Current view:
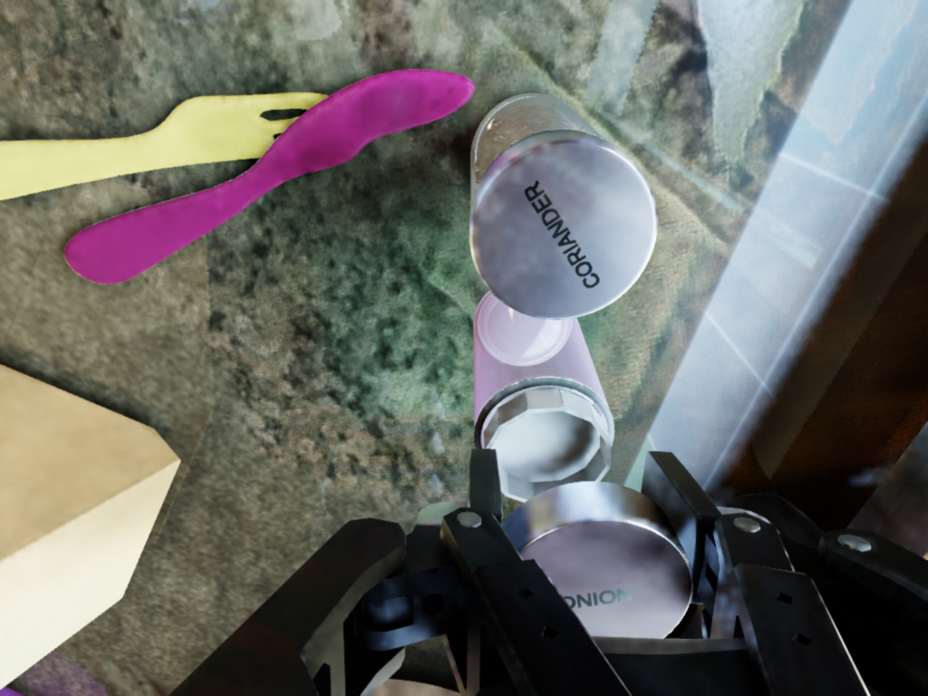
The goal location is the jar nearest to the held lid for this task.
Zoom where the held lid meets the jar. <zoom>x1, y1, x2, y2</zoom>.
<zoom>330, 286, 740, 696</zoom>
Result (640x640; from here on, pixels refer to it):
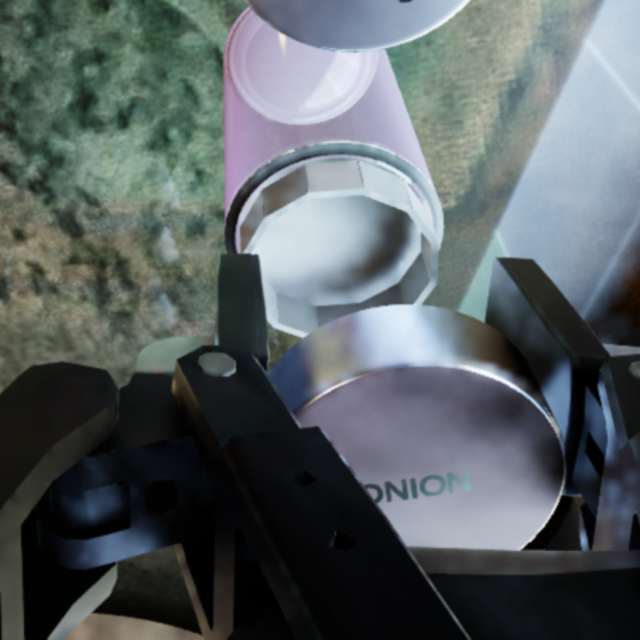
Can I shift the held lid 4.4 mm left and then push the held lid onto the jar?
No. Tilt the held lid's rear end 5° away from the camera, pivoting on its leading end. Then make that move, and slide it straight on.
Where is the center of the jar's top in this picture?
[339, 269]
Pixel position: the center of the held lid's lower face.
[395, 420]
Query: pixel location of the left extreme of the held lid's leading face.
[256, 444]
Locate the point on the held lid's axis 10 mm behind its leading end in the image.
[408, 471]
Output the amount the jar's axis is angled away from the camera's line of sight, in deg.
41°
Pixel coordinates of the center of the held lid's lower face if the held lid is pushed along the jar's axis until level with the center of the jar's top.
[362, 265]
